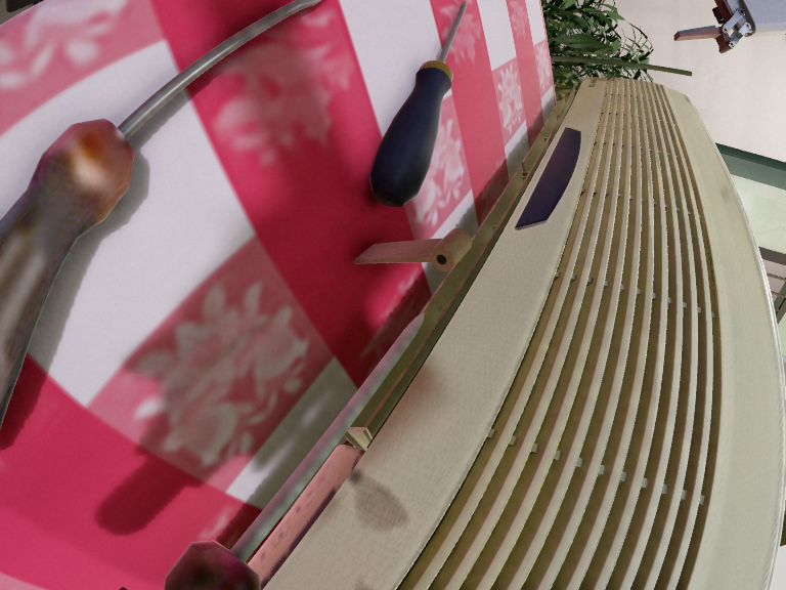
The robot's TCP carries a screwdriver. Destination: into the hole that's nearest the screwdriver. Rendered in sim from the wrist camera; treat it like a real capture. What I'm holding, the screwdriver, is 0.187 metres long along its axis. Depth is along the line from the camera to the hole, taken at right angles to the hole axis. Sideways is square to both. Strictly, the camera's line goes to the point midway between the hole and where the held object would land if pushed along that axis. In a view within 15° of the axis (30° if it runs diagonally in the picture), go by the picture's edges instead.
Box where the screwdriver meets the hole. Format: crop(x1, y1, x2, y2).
crop(350, 230, 520, 400)
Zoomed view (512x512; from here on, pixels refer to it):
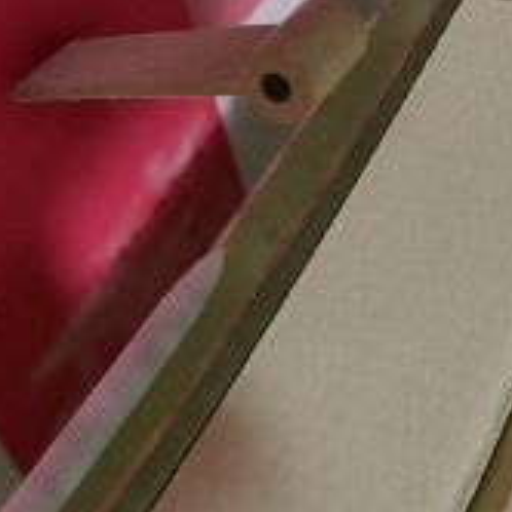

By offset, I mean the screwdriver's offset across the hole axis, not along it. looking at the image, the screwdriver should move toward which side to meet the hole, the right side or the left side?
the left side

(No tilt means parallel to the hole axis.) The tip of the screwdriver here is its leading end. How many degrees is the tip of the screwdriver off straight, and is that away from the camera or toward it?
6°, away from the camera

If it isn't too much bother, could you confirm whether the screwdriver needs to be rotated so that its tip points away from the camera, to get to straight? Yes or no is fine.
No

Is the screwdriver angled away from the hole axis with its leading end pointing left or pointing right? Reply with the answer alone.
Left

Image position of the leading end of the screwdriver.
[222, 250]

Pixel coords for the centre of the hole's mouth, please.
[275, 87]

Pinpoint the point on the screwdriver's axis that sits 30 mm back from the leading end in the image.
[106, 408]

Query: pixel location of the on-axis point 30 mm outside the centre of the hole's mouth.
[168, 200]

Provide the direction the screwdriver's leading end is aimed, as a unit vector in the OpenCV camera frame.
[0.47, -0.53, 0.70]

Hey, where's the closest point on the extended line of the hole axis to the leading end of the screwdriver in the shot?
[156, 213]

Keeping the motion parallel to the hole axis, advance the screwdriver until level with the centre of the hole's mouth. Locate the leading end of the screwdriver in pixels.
[335, 117]

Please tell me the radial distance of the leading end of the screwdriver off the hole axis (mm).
10 mm
